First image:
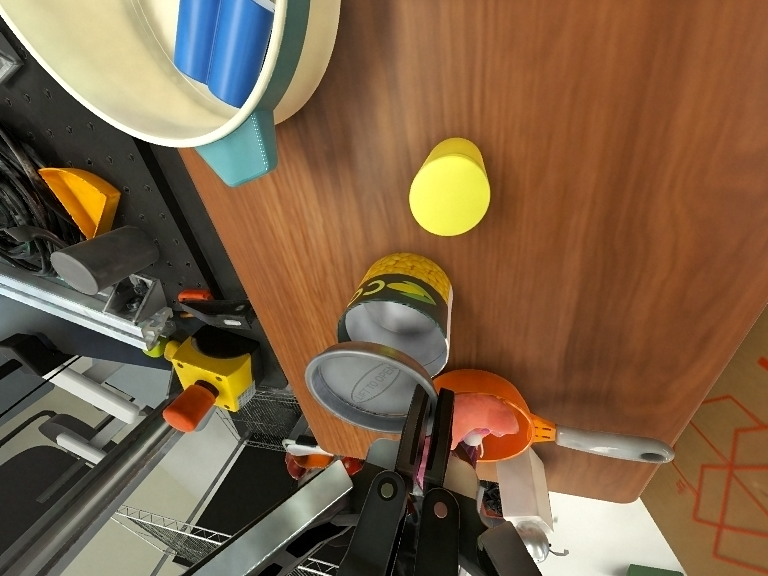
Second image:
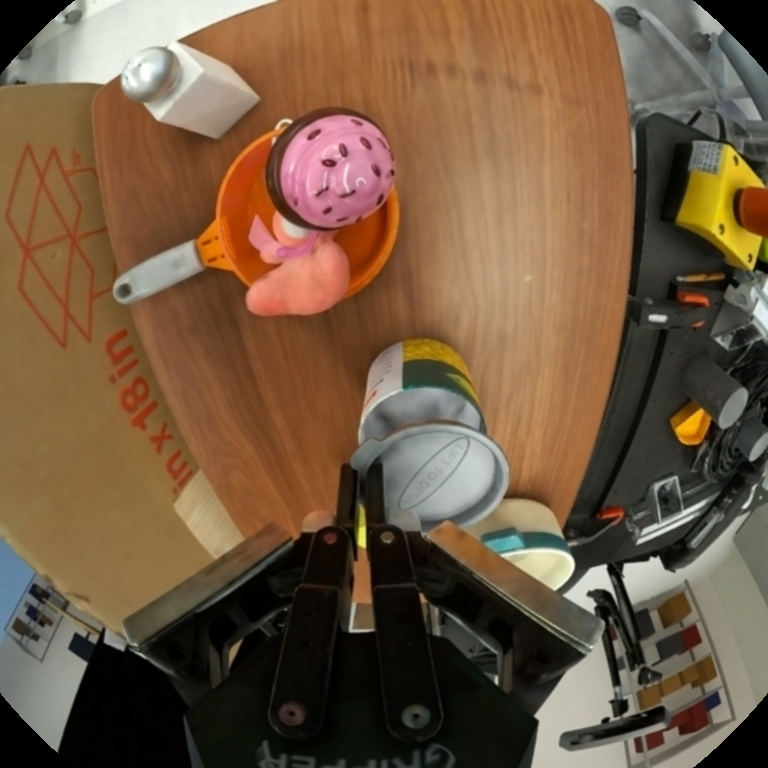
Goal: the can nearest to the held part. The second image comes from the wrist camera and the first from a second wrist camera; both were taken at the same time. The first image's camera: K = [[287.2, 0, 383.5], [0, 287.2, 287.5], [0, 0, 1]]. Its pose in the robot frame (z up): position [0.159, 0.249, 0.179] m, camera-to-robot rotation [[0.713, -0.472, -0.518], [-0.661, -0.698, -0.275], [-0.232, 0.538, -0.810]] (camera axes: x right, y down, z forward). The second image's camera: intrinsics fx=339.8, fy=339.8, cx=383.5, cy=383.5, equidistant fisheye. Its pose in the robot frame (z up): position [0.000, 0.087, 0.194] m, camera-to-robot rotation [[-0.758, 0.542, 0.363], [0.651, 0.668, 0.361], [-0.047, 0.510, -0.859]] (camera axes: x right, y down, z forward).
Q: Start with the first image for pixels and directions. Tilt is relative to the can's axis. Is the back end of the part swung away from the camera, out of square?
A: Yes
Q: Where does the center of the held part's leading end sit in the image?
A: (374, 380)
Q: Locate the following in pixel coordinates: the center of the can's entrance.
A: (390, 346)
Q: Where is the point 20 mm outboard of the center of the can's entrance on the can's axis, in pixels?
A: (381, 373)
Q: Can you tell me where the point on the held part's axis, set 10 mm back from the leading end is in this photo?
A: (369, 399)
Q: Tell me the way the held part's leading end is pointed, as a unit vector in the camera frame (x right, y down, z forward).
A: [0.23, -0.62, 0.75]
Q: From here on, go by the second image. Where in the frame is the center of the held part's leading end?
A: (431, 475)
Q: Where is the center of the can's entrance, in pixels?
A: (423, 440)
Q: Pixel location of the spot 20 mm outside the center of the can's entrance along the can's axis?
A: (425, 468)
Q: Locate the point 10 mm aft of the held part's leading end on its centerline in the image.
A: (433, 490)
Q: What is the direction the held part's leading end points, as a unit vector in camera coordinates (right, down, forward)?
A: [0.04, -0.42, 0.91]
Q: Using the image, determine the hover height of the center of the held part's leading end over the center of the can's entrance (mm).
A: 25 mm
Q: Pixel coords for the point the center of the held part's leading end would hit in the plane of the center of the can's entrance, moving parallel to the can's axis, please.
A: (428, 439)
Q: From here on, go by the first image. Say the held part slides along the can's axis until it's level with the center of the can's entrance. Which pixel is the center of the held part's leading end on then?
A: (385, 346)
